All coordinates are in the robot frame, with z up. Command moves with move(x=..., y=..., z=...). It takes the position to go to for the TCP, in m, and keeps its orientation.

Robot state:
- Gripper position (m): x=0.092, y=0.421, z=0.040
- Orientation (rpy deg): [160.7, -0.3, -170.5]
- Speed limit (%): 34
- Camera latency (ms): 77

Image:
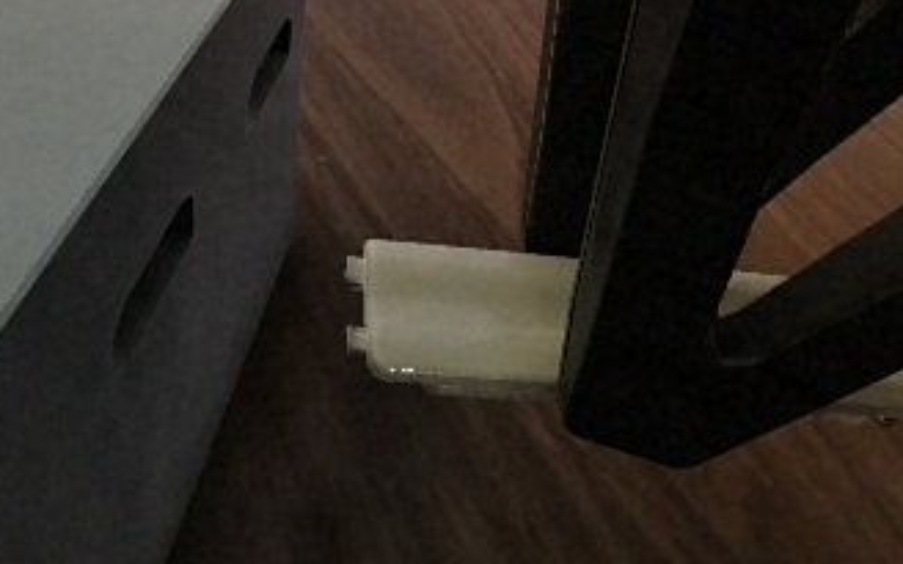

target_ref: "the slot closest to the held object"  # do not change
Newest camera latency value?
77 ms

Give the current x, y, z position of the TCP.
x=0.092, y=0.421, z=0.040

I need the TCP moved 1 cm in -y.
move(x=0.092, y=0.411, z=0.040)
